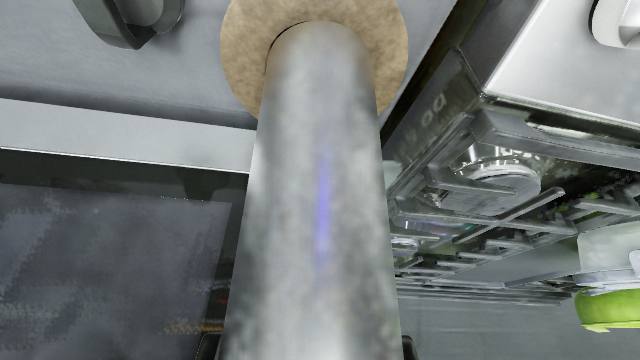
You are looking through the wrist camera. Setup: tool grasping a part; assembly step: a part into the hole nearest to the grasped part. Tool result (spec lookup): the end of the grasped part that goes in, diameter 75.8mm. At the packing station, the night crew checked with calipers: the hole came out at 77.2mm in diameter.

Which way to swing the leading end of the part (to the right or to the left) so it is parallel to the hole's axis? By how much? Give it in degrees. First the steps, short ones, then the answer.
Leading end at (319, 72)
50 mm back along its center line: (317, 127)
If it were straight, that would be at (319, 119)
The difference has a component of 1.2 px to the left
At about 1.59 px/mm, that's 1.2 / 1.59 = 0.8 mm
Its tail end leans asin(0.8 / 50) = 1° that way, so its leading end points to the right
Final answer: 1° left

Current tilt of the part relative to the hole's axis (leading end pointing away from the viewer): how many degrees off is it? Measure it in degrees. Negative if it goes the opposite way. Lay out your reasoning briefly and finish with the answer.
If it were straight, the part would be seen about 31° from end-on
It's seen about 40° from end-on
Its tail end leans 40 - 31 = 9° away from the viewer, so its leading end points toward the viewer
Final answer: -9

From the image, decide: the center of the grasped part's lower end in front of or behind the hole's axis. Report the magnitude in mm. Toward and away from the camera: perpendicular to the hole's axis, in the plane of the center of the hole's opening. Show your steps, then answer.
Leading end at (319, 72), hole at (314, 76)
Gap along the axis ≈ 7.2 mm
Pushed straight in, it lands at (319, 66)
Its miss has a component of 9.7 px toward the viewer
Scale that way ≈ 1.23 px/mm
Offset = 9.7 / 1.23 = 7.9 mm
Final answer: 7.9 mm in front
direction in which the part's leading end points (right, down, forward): [0.02, -0.90, 0.43]
